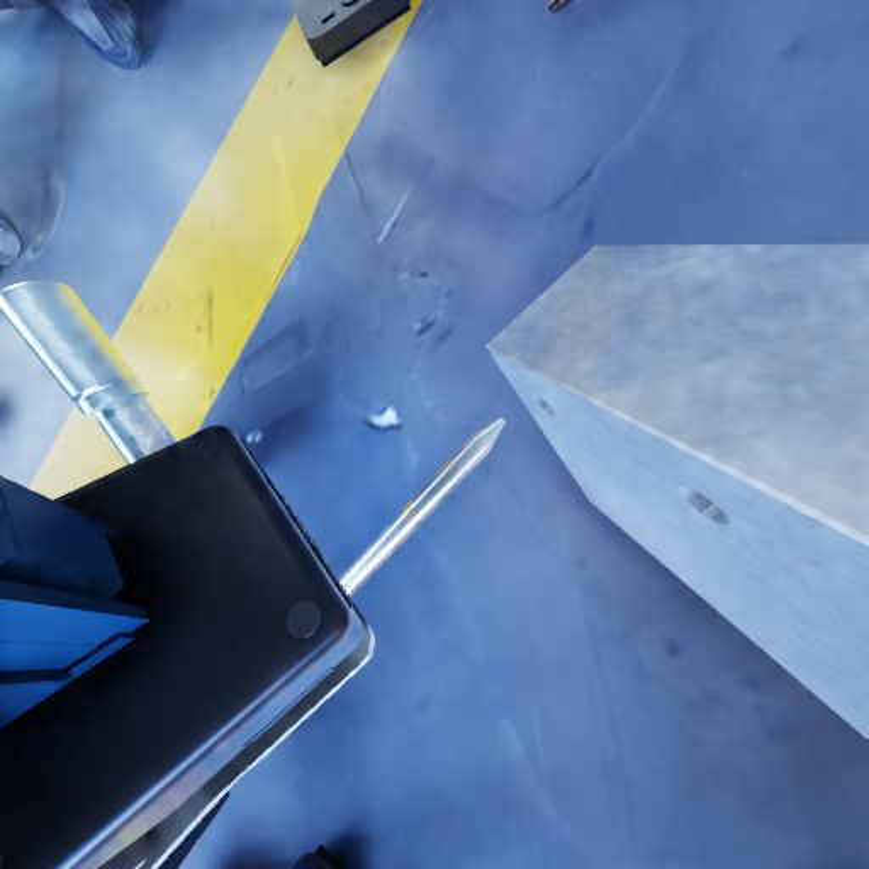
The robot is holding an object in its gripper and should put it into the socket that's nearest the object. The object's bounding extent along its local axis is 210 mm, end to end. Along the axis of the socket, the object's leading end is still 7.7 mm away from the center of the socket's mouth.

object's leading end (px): (503, 419)
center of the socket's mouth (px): (543, 404)
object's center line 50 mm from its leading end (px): (371, 556)
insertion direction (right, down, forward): [0.74, -0.67, -0.06]
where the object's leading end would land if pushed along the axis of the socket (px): (527, 397)
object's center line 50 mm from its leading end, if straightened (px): (354, 552)
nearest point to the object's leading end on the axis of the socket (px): (516, 428)
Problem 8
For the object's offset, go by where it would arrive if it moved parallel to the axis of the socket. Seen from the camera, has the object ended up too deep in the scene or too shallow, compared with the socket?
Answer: Too deep
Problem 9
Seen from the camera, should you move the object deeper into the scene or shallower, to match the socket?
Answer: Shallower
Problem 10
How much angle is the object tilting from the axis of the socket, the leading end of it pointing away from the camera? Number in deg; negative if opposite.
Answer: -6
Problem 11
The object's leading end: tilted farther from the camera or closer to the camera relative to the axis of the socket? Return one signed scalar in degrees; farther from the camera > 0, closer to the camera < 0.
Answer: -6
